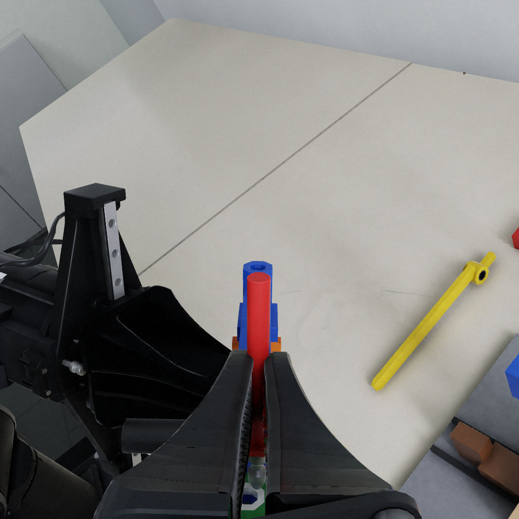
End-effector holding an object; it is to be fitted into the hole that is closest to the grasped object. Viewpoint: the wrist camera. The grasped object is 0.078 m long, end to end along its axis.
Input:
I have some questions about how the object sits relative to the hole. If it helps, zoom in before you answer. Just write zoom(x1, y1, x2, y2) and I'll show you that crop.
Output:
zoom(200, 409, 310, 519)
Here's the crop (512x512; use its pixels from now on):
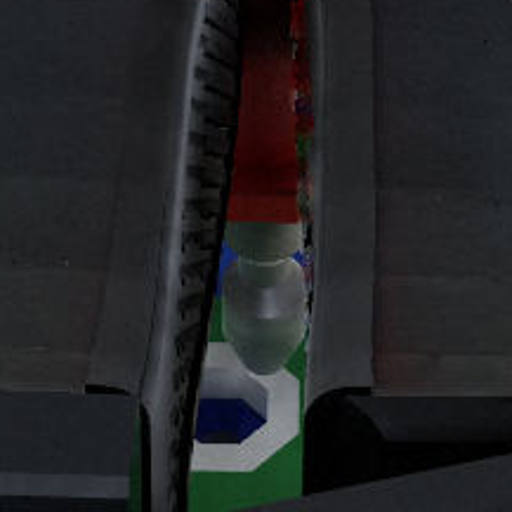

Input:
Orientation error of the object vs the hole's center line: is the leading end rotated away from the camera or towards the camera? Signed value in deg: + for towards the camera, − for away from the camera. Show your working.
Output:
If it were straight, the object would be seen about 42° from end-on
It's seen about 41° from end-on
Its rear end leans 42 - 41 = 1° towards the camera, so its leading end points away from the camera
So: -1

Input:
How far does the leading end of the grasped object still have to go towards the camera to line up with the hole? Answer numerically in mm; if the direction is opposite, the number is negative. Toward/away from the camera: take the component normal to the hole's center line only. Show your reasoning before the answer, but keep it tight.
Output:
Leading end at [263, 359], hole at [221, 406]
Gap along the axis ≈ 2.7 mm
Pushed straight in, it lands at [263, 387]
Its miss has a component of 19.2 px away from the camera
Scale that way ≈ 11.56 px/mm
Offset = 19.2 / 11.56 = 1.7 mm
So: 1.7

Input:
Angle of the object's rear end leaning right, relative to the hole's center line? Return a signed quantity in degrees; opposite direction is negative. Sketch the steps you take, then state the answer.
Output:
Leading end at [263, 359]
30 mm back along its center line: [267, 32]
If it were straight, that would be at [270, 29]
The difference has a component of 3.3 px left
At about 15.18 px/mm, that's 3.3 / 15.18 = 0.2 mm
Its rear end leans asin(0.2 / 30) = 0° that way
So: 0

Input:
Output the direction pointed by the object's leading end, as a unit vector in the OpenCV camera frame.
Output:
[-0.01, 0.90, 0.43]

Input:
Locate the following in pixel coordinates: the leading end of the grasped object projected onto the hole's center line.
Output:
[221, 378]
